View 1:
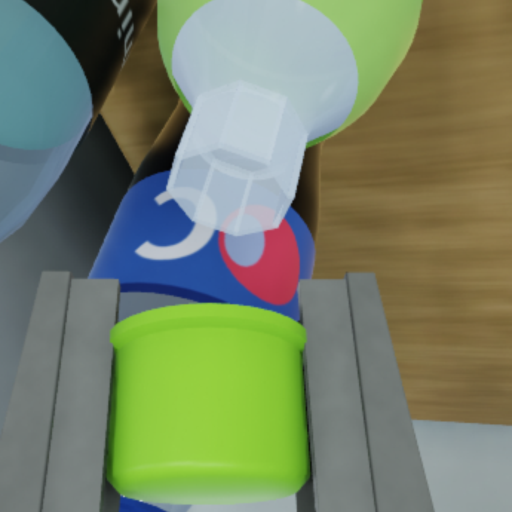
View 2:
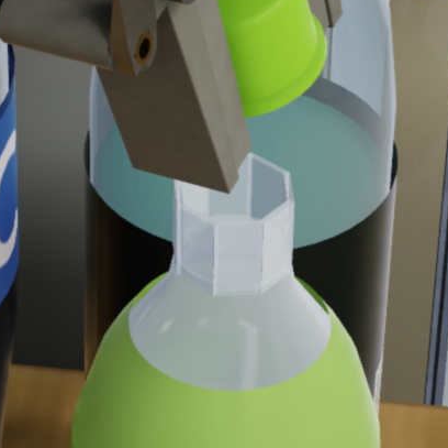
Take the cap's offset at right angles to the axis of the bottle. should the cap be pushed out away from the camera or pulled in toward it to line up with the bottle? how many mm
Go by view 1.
pushed out away from the camera, 5 mm
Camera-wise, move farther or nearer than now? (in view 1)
Farther
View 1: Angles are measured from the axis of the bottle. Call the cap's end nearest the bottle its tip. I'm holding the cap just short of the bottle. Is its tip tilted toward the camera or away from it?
Toward the camera.
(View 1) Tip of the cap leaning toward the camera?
Yes
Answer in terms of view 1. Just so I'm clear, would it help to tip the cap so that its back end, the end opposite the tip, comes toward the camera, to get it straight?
Yes
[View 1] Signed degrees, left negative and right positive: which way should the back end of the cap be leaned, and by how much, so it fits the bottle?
-15°
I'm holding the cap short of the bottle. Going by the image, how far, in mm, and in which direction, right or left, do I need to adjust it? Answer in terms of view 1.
4 mm, left
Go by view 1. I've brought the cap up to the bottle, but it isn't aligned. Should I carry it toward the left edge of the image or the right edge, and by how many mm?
The left edge, 4 mm
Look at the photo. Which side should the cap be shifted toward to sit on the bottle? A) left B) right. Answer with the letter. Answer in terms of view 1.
A
